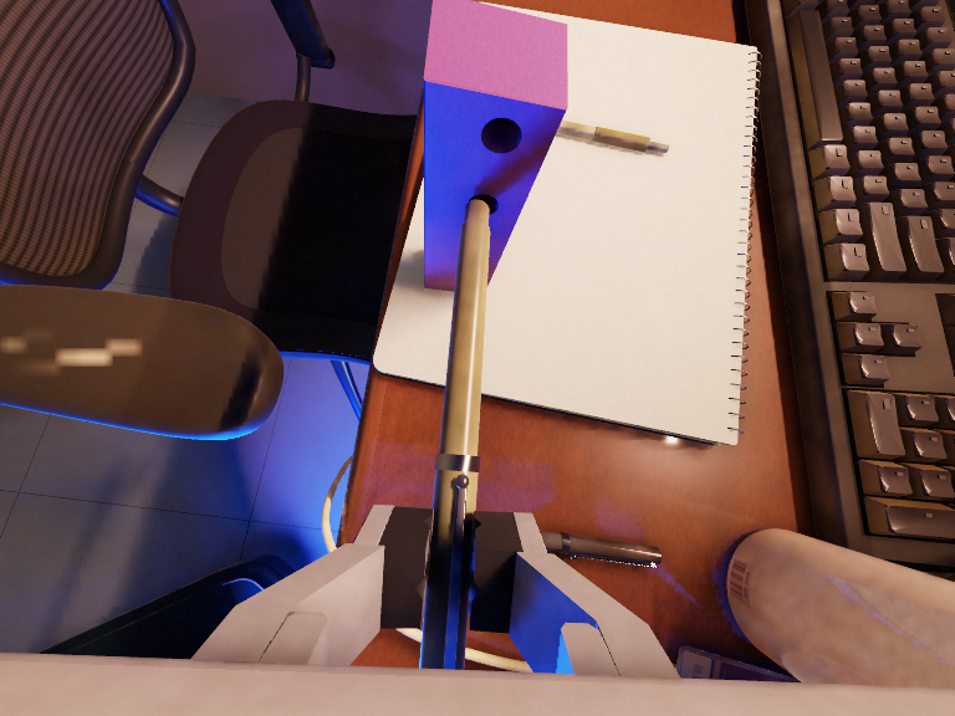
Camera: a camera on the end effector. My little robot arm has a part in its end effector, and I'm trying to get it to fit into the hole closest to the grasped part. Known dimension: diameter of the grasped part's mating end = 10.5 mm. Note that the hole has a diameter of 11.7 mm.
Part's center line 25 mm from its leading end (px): (472, 266)
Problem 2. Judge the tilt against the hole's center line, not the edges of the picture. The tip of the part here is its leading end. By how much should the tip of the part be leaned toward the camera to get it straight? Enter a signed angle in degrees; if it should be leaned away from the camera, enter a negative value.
7°
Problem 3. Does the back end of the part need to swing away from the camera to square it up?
Yes
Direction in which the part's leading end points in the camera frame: [0.06, -0.94, 0.34]
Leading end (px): (476, 208)
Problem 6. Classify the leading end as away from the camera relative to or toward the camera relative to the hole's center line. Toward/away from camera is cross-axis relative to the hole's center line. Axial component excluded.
Toward
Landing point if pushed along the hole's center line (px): (477, 197)
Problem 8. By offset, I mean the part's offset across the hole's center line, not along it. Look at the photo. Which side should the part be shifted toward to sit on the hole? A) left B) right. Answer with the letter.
B
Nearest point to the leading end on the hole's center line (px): (482, 215)
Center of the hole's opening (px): (483, 205)
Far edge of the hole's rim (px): (482, 215)
